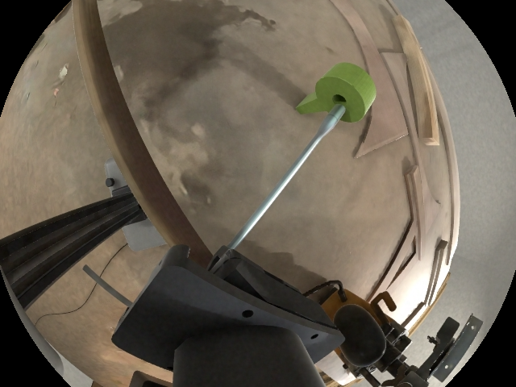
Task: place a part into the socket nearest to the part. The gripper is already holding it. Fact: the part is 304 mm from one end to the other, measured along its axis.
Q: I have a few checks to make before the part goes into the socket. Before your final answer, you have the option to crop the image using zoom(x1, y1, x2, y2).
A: zoom(280, 70, 380, 170)
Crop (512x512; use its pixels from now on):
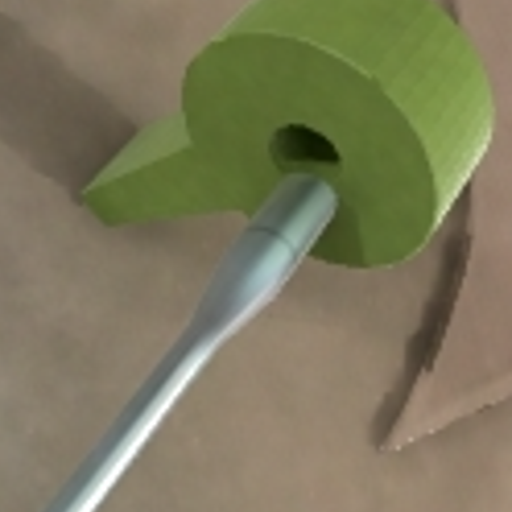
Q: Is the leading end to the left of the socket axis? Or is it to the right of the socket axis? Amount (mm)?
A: right, 5.9 mm
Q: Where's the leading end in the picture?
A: [308, 196]
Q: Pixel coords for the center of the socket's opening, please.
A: [304, 157]
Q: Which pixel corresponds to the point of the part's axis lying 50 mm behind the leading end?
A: [192, 345]
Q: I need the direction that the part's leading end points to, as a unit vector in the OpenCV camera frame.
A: [0.63, -0.77, 0.09]
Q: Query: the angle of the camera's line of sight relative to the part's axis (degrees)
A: 48°
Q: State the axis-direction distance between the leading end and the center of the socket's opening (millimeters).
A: 5.4 mm
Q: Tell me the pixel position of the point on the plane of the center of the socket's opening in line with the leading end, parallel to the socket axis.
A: [319, 182]
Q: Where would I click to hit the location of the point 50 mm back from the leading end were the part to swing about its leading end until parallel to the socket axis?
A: [189, 345]
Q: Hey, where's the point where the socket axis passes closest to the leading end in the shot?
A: [293, 170]
